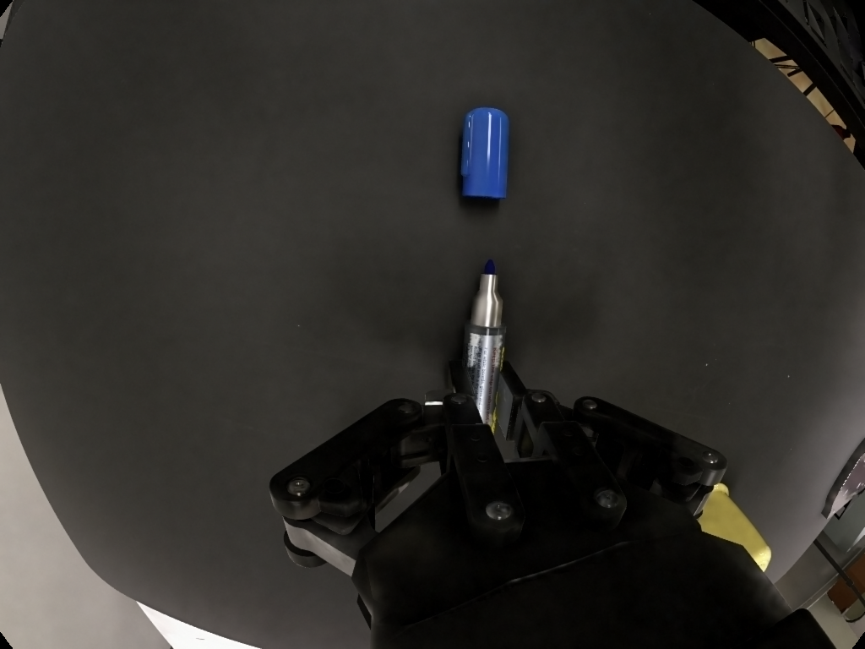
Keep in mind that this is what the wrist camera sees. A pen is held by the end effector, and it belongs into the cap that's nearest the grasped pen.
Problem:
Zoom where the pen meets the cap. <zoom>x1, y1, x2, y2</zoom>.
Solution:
<zoom>390, 130, 570, 310</zoom>
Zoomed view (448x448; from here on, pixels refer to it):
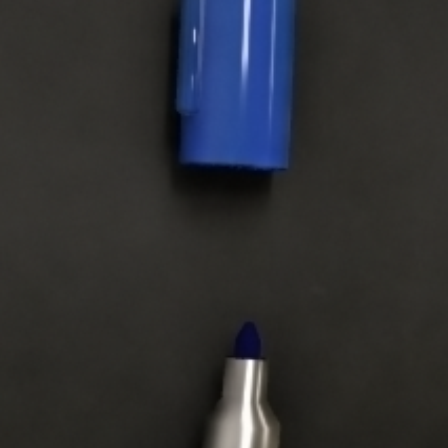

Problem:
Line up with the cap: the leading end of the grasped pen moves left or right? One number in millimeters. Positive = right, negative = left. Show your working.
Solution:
Leading end at (249, 320), cap at (233, 167)
Gap along the axis ≈ 25.5 mm
Pushed straight in, it lands at (259, 169)
Its miss has a component of 26.0 px right
Scale that way ≈ 6.14 px/mm
Offset = 26.0 / 6.14 = 4.2 mm
=> -4.2

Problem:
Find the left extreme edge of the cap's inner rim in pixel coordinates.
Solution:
(192, 164)

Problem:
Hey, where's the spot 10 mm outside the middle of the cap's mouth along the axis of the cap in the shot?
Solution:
(230, 227)

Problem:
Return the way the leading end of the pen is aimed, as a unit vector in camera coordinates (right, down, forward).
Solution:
[0.05, -0.97, -0.23]

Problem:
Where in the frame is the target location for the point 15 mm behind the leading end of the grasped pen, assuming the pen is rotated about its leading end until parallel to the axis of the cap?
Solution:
(243, 407)

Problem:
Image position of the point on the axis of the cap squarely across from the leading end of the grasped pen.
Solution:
(224, 320)

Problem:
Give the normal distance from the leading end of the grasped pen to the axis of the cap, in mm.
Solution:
4.5
